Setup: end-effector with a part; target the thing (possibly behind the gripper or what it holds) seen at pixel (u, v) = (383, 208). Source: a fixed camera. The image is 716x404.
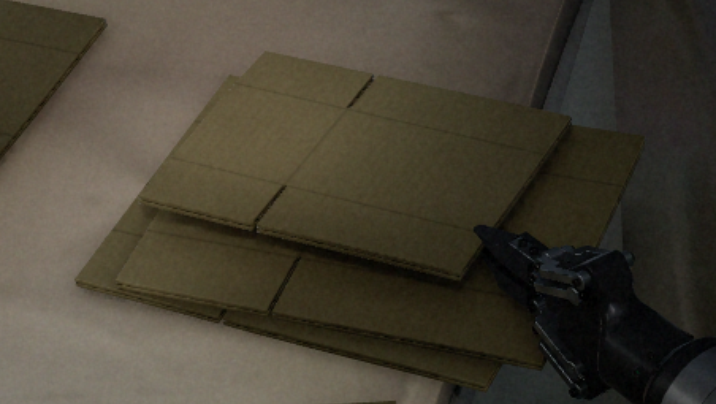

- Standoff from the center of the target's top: 25 mm

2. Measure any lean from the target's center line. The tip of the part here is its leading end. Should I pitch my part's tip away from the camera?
Yes.

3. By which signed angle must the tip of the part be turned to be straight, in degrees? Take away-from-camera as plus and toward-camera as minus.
+5.1°

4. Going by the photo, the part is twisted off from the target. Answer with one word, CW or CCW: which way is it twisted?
CW

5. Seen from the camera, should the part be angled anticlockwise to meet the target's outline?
Yes
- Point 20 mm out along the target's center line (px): (380, 183)
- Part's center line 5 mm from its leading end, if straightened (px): (357, 158)
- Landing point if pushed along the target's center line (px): (361, 195)
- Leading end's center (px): (357, 164)

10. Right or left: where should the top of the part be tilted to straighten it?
left

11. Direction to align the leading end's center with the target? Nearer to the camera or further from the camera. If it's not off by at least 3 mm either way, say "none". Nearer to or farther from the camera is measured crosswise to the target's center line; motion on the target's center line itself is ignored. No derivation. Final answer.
Nearer

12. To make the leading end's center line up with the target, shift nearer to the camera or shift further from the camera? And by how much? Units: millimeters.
Nearer, 14 mm
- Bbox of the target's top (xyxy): [111, 71, 647, 363]
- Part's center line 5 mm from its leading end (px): (357, 157)

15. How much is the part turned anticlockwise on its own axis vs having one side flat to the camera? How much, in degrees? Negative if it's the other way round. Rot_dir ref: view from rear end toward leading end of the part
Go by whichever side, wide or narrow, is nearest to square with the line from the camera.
-25.0
